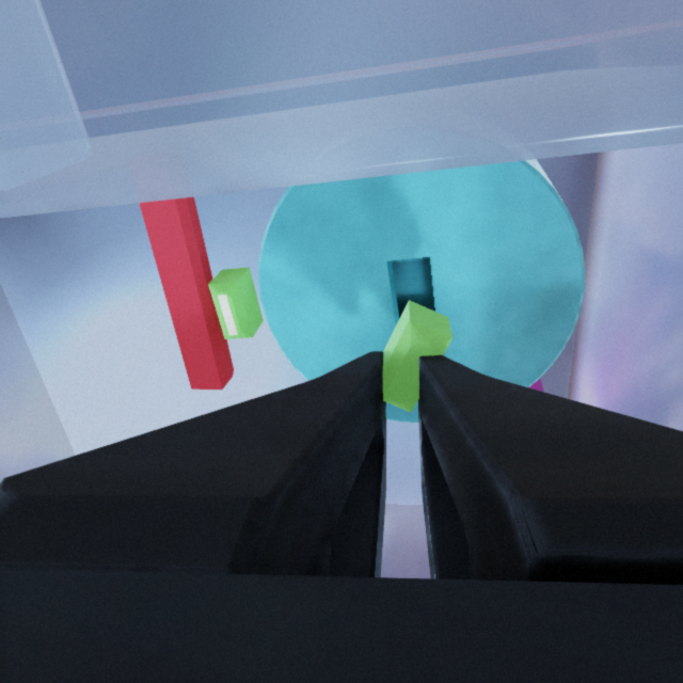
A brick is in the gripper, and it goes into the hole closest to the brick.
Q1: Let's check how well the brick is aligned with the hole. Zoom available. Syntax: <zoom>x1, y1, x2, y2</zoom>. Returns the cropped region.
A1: <zoom>300, 190, 530, 420</zoom>
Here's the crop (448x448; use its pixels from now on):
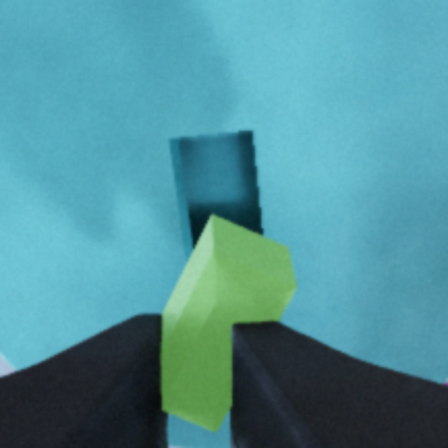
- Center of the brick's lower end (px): [213, 301]
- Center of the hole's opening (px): [219, 208]
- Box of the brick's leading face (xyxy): [142, 213, 288, 383]
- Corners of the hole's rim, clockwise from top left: [168, 138], [252, 130], [266, 274], [188, 280]
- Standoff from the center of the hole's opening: 13.2 mm
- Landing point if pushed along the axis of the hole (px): [221, 239]
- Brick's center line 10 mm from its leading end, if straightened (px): [205, 357]
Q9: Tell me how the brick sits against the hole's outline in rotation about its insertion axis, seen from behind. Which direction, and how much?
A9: Clockwise, 32 degrees
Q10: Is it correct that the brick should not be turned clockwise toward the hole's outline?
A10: Yes
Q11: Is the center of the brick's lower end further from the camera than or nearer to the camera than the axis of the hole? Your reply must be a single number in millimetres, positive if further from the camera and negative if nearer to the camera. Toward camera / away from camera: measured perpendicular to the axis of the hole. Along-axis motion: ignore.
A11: 3.7
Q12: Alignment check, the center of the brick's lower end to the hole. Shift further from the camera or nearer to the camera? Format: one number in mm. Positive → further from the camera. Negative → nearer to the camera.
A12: -3.7
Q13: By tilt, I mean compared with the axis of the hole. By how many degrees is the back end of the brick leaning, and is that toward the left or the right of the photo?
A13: 4°, toward the right.
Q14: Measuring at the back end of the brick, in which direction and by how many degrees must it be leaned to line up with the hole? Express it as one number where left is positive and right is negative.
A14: +4°
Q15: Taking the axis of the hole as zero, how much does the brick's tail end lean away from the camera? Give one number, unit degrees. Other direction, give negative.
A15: -7
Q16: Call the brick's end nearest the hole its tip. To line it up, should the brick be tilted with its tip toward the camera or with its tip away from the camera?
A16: Tilt it 7° with its tip toward the camera.
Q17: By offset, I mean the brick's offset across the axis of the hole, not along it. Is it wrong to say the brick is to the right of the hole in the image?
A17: No
